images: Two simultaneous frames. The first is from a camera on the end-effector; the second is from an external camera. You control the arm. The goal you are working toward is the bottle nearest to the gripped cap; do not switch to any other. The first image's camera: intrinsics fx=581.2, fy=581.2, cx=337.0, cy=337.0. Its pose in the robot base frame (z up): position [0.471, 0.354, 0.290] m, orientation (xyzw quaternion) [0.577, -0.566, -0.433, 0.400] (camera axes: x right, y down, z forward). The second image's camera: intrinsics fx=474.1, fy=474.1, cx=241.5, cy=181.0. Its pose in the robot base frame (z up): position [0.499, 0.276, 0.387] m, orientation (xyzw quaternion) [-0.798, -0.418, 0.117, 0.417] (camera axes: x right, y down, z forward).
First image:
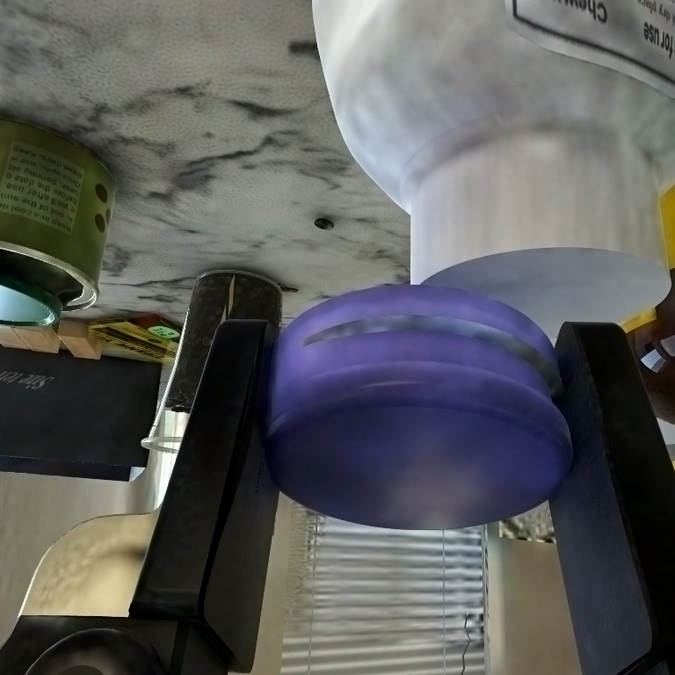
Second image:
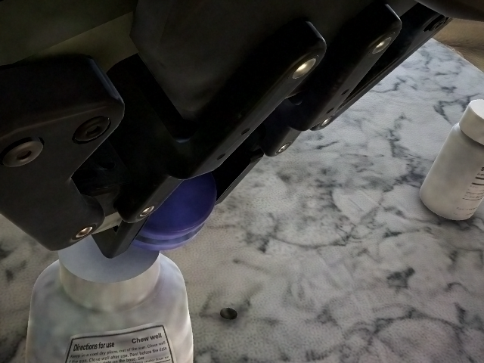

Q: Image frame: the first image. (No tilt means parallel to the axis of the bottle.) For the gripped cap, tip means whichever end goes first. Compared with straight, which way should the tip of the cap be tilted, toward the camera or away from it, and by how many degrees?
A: Toward the camera, 19°
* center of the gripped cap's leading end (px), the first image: (410, 378)
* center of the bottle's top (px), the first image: (532, 303)
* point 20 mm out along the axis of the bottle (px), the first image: (540, 443)
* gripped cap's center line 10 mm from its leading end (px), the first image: (411, 442)
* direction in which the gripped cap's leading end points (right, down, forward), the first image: [0.07, -0.80, 0.60]
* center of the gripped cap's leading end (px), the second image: (152, 201)
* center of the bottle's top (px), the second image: (110, 243)
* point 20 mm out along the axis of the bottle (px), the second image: (109, 201)
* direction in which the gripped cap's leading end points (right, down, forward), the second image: [-0.37, 0.54, 0.76]
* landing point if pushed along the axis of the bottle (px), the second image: (151, 224)
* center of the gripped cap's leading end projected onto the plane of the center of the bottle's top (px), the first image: (411, 301)
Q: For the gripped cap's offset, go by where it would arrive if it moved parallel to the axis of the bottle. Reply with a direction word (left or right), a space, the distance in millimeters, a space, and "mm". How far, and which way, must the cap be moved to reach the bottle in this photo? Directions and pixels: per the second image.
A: left 14.4 mm
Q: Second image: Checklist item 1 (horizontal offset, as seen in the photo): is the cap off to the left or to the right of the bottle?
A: Right
